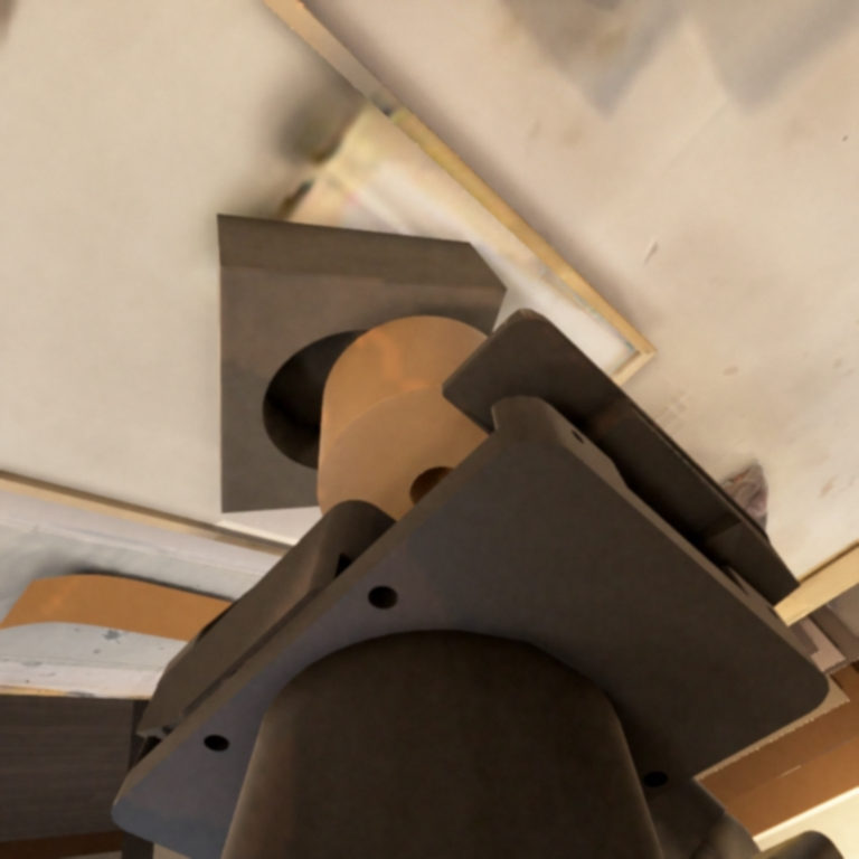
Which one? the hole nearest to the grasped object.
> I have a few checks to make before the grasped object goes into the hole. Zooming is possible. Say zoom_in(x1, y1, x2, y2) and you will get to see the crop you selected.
zoom_in(190, 120, 700, 630)
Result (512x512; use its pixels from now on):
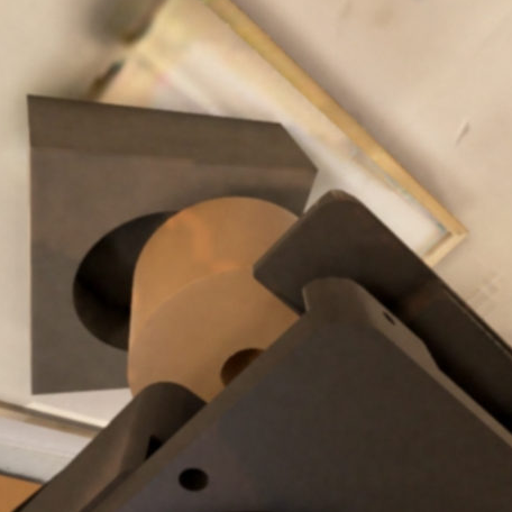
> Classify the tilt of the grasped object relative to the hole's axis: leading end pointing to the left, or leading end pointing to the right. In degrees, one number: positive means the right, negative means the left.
7
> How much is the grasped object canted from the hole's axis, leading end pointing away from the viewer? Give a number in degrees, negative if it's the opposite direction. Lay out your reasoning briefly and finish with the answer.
Leading end at [231, 287]
30 mm back along its center line: [242, 336]
If it were straight, that would be at [257, 346]
The difference has a component of 13.0 px toward the viewer
At about 2.1 px/mm, that's 13.0 / 2.1 = 6.2 mm
Its tail end leans asin(6.2 / 30) = 12° that way, so its leading end points away from the viewer
Final answer: 12
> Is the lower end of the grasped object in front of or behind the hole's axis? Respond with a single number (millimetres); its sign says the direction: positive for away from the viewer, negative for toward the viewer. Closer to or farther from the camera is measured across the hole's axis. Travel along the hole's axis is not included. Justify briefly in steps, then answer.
Leading end at [231, 287], hole at [166, 289]
Gap along the axis ≈ 18.0 mm
Pushed straight in, it lands at [218, 257]
Its miss has a component of 11.8 px toward the viewer
Scale that way ≈ 2.01 px/mm
Offset = 11.8 / 2.01 = 5.9 mm
Final answer: -5.9
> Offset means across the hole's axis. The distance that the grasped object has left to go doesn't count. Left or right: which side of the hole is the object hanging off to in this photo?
right
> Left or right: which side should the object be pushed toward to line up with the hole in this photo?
left
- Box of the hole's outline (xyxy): [72, 211, 253, 353]
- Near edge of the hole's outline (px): [135, 218]
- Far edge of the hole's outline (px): [191, 345]
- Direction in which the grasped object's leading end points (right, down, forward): [-0.13, -0.54, 0.83]
